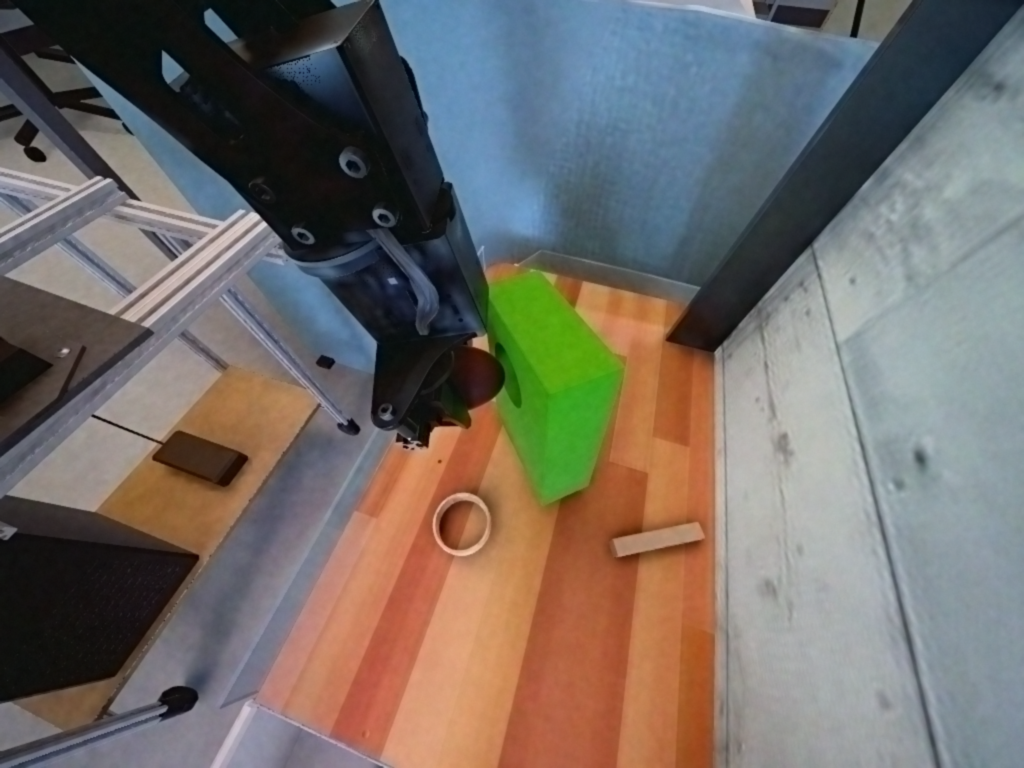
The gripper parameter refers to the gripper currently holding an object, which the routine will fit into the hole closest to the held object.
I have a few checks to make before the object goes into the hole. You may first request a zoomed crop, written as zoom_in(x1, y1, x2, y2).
zoom_in(420, 300, 570, 450)
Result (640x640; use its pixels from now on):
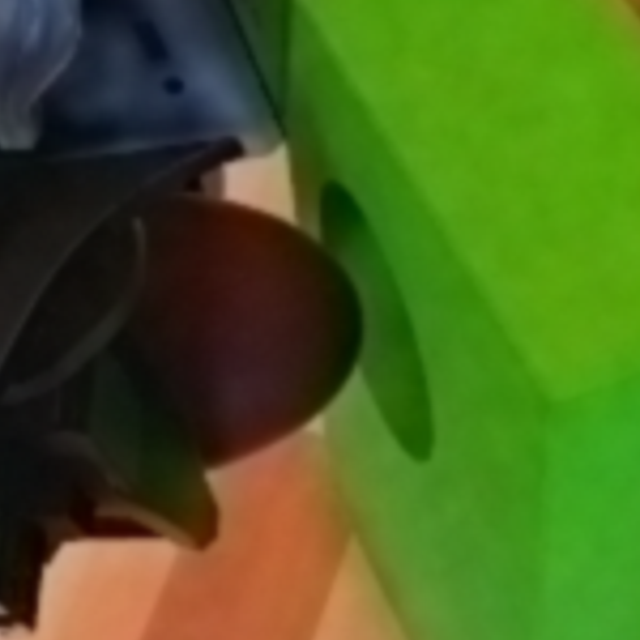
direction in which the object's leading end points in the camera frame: [1.00, -0.09, 0.00]
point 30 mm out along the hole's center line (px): (167, 393)
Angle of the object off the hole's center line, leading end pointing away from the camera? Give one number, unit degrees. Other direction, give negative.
-13.0
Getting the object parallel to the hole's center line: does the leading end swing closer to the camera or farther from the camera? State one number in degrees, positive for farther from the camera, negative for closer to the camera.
13.0
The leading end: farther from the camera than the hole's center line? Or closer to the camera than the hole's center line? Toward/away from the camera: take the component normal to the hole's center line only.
closer
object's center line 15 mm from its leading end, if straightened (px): (257, 354)
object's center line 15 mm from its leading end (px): (250, 327)
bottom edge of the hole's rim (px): (421, 463)
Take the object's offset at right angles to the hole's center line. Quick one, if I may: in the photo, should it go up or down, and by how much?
Down, 1.1 mm
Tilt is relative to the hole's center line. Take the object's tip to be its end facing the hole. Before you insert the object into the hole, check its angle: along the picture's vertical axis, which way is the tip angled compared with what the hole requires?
Down
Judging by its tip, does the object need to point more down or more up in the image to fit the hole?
up
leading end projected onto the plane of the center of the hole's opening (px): (385, 310)
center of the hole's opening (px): (373, 322)
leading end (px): (363, 317)
